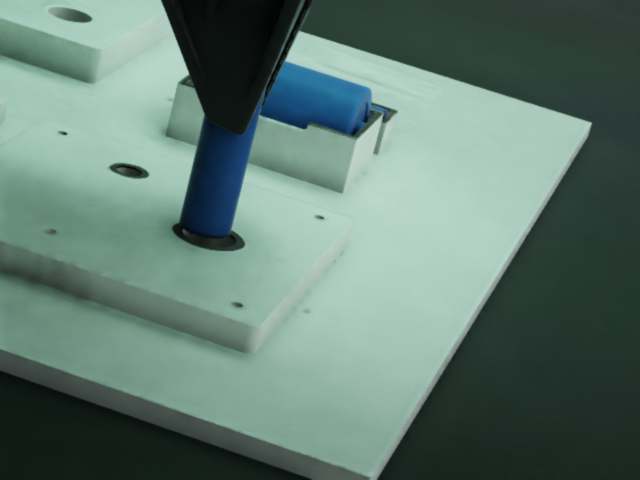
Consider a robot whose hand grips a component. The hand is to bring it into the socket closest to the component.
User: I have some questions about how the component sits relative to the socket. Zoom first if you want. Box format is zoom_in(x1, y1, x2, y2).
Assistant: zoom_in(90, 100, 260, 270)
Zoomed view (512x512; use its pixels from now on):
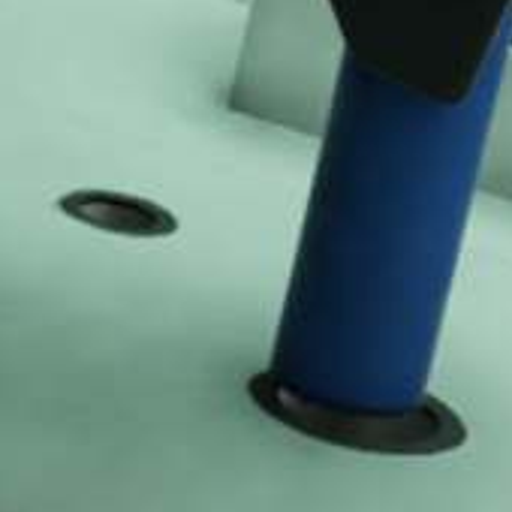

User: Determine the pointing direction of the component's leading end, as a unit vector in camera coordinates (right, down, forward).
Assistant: [-0.24, 0.91, 0.35]

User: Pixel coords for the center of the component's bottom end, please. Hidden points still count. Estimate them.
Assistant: (345,387)

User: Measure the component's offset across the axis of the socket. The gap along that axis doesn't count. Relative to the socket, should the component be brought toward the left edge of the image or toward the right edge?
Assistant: It should be brought toward the right edge.

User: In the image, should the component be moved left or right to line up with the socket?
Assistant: Right

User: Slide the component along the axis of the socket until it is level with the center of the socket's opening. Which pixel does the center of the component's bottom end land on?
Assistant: (341,402)

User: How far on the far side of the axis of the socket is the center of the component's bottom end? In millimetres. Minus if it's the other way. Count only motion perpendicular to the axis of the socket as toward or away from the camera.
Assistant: 0.5

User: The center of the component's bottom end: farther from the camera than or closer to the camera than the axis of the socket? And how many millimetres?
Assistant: farther, 0.5 mm

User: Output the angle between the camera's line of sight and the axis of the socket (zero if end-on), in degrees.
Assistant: 69 deg

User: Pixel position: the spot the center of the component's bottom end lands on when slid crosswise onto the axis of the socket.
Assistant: (363,393)

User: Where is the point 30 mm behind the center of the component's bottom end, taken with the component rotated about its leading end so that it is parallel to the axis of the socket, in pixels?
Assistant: (411,113)

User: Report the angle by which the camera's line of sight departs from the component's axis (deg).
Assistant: 69 deg
